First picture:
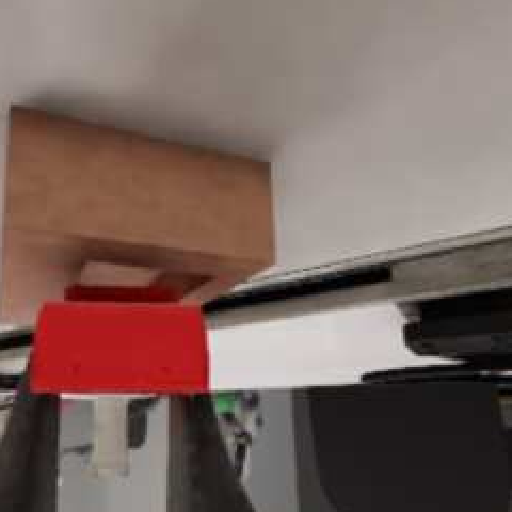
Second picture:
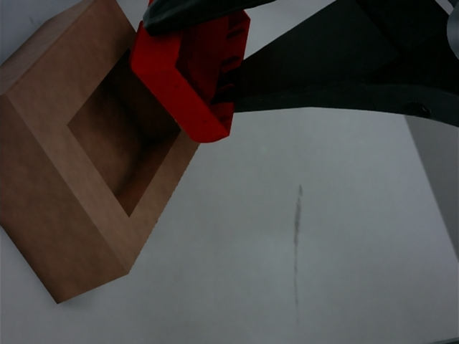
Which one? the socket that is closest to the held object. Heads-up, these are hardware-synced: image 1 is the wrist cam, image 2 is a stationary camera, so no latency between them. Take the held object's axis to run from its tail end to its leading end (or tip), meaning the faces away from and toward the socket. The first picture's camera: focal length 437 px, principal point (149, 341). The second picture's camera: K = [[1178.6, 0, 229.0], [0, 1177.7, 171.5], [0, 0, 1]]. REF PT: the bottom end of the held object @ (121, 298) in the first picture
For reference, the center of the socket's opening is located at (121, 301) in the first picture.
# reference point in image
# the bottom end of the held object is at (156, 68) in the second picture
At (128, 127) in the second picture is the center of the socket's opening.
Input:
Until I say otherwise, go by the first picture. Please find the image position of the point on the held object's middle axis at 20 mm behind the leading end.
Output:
(120, 377)
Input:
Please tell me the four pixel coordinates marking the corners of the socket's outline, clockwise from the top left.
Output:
(88, 261), (216, 276), (141, 325), (53, 318)
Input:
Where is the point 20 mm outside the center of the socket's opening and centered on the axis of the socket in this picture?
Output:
(120, 363)
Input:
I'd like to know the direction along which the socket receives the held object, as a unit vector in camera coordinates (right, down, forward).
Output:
[0.00, -0.98, 0.18]
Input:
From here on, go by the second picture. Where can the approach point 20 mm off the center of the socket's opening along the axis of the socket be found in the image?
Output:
(179, 103)
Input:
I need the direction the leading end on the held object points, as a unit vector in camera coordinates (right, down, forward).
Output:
[-0.83, 0.34, 0.45]
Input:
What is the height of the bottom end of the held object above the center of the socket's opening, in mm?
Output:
7 mm
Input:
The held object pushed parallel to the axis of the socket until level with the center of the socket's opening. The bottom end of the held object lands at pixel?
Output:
(139, 77)
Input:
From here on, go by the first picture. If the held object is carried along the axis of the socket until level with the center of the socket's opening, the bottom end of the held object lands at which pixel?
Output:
(121, 272)
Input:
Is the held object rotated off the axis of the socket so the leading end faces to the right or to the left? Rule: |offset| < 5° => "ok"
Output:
ok
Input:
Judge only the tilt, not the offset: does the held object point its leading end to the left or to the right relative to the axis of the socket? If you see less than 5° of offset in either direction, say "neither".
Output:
neither
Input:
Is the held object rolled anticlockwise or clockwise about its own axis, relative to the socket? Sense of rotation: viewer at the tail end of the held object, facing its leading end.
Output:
Anticlockwise
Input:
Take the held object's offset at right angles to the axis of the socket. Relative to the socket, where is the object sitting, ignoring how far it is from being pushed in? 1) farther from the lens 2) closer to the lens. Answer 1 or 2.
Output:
2
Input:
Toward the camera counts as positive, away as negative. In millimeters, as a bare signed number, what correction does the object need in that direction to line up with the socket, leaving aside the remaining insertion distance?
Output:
-28
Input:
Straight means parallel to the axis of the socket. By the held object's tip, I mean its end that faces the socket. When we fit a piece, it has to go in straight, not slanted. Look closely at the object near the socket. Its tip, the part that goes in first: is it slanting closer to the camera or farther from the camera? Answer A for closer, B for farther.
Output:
A
